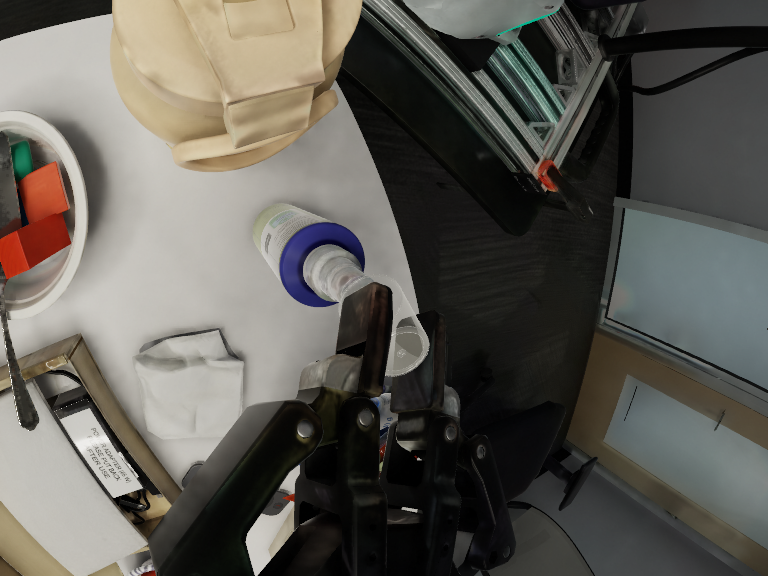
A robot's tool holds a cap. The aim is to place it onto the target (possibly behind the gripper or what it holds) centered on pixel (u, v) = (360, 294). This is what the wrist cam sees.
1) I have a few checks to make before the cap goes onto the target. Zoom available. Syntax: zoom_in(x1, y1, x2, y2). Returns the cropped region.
zoom_in(290, 250, 440, 400)
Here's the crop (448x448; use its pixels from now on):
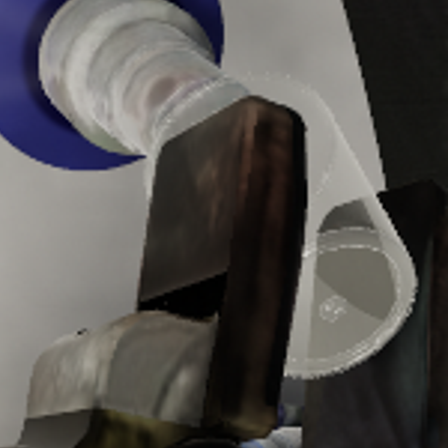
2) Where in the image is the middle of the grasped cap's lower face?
(242, 161)
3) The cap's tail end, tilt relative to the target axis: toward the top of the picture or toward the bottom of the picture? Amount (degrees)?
10° down
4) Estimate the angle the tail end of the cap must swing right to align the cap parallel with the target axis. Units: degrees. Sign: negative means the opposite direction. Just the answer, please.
6
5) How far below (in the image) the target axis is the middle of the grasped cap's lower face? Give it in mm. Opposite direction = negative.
-1.4
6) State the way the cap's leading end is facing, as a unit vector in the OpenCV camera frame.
[-0.34, -0.47, 0.81]
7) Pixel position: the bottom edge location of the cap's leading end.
(238, 243)
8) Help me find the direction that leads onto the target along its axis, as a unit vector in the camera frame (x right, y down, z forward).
[-0.45, -0.29, 0.84]
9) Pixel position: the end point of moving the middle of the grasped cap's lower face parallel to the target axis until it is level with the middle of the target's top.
(198, 126)
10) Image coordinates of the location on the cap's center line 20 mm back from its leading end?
(294, 244)
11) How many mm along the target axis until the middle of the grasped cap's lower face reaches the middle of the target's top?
15.3 mm
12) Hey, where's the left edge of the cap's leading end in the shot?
(143, 172)
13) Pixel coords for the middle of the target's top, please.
(209, 133)
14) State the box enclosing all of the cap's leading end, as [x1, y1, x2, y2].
[144, 70, 336, 244]
